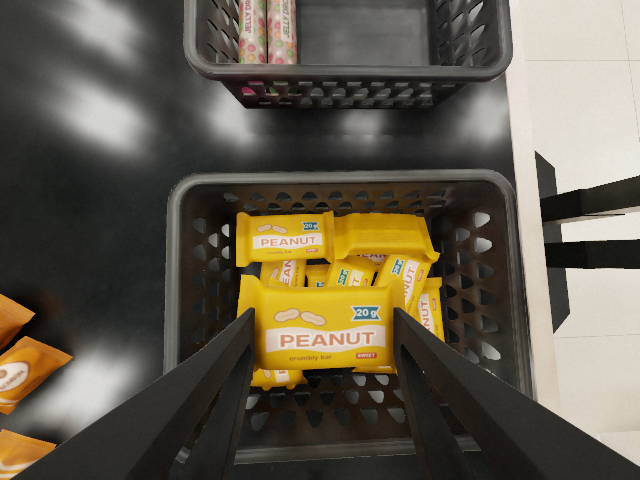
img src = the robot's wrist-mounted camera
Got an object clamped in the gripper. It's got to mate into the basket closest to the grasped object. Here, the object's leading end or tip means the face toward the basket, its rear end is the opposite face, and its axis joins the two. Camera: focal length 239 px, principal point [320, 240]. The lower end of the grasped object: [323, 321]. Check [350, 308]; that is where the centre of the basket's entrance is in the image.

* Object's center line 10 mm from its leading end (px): [325, 330]
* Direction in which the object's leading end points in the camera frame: [-0.05, -0.04, 1.00]
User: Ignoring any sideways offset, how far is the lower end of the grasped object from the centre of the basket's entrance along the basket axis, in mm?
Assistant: Can't tell exactly when looking along the axis: roughly 8 to 23 mm. A look from the side would settle it.
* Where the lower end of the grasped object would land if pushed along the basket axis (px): [321, 311]
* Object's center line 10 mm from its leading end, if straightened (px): [325, 327]
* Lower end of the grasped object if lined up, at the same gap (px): [356, 317]
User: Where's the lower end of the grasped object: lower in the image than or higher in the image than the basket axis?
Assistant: Lower
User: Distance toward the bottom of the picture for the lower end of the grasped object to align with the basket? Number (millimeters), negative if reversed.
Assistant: -1.7
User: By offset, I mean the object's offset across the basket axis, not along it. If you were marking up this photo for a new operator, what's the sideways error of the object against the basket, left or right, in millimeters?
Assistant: Left, 15.4 mm
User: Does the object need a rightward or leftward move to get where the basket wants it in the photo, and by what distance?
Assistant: Rightward, 15.4 mm
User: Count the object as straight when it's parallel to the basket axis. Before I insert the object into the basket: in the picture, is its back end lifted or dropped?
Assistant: Dropped
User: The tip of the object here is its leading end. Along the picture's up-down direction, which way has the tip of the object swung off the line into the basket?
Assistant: Upward
